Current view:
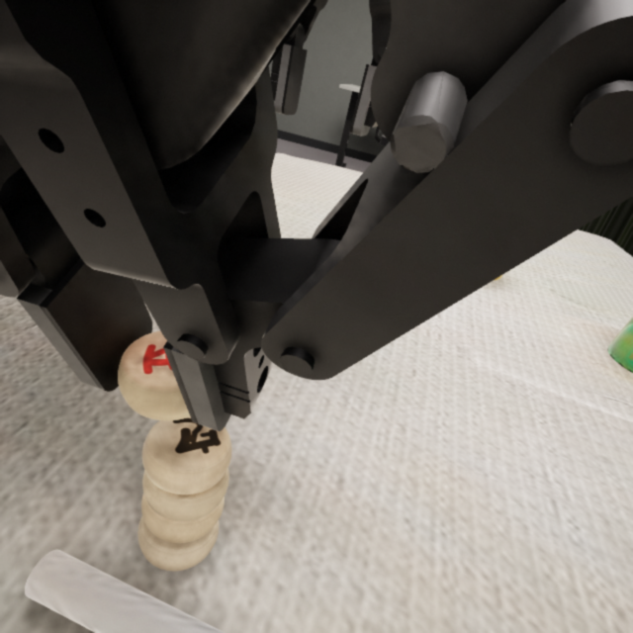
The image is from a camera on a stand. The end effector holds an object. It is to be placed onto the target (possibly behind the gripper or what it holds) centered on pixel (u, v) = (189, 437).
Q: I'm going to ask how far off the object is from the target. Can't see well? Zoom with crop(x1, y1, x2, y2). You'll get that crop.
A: crop(60, 340, 290, 570)
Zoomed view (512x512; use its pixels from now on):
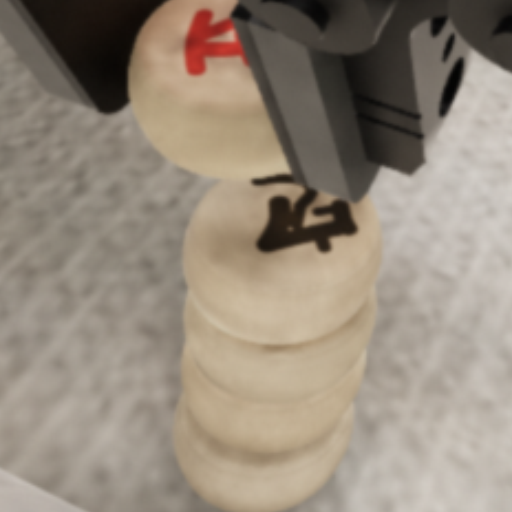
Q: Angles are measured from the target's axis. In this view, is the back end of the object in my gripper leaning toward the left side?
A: Yes
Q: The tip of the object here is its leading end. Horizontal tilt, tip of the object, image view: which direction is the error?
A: Right
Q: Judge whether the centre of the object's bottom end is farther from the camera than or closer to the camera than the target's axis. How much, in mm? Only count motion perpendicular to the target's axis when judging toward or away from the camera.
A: 2.5 mm closer
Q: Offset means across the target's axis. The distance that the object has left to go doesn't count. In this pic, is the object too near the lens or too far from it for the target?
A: Too near
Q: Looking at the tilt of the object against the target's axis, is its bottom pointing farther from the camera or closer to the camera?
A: farther
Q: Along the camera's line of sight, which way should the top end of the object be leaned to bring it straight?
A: Away from the camera
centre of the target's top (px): (289, 216)
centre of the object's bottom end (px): (250, 107)
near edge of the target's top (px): (283, 286)
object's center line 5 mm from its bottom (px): (248, 76)
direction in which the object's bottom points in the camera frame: [-0.15, 0.80, 0.58]
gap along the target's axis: 19.3 mm
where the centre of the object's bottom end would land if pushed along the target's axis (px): (239, 228)
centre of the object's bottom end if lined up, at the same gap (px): (303, 97)
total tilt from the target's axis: 8 degrees
